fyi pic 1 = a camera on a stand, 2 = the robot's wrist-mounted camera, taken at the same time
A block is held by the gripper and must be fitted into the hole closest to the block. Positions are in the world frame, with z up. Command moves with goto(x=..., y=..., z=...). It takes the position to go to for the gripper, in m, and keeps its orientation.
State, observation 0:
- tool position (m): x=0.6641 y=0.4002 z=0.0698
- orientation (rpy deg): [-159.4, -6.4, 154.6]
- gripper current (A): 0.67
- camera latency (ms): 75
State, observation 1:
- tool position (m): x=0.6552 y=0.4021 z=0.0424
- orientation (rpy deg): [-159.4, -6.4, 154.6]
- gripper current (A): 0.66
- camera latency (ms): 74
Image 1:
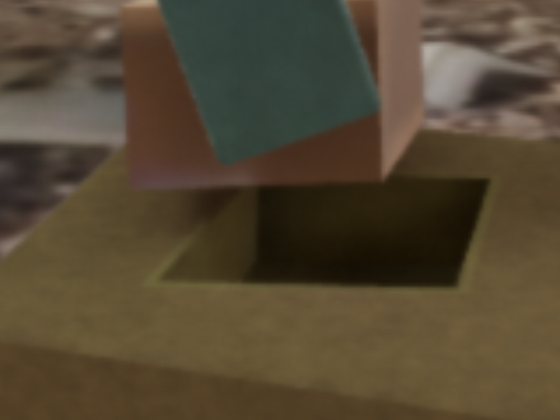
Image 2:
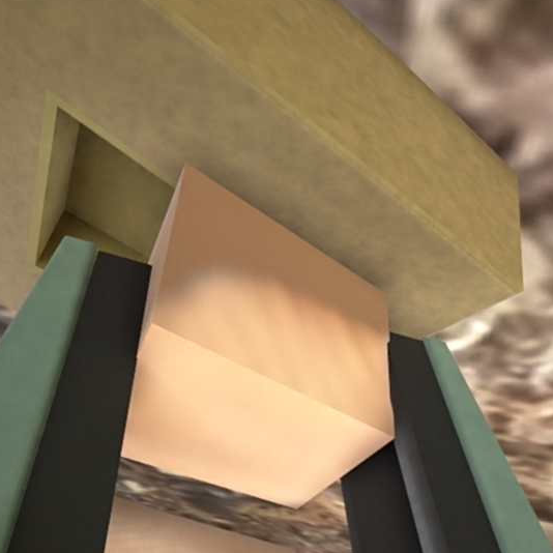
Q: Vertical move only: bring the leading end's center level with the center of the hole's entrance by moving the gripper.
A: goto(x=0.6552, y=0.4021, z=0.0378)

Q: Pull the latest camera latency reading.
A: 74 ms
